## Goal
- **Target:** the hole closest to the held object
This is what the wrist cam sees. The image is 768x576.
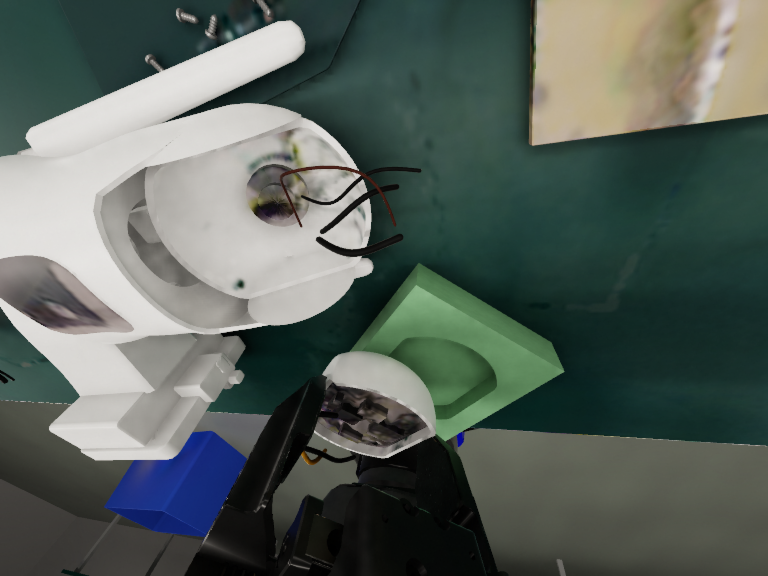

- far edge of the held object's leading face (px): (374, 405)
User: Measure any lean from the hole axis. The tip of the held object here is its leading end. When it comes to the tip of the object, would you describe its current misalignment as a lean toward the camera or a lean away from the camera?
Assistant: Toward
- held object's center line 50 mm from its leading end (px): (350, 468)
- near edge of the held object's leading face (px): (374, 350)
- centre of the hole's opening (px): (429, 383)
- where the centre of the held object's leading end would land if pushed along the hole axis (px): (376, 373)
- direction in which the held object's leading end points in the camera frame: [0.21, -0.62, 0.76]
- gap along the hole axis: 5.9 mm
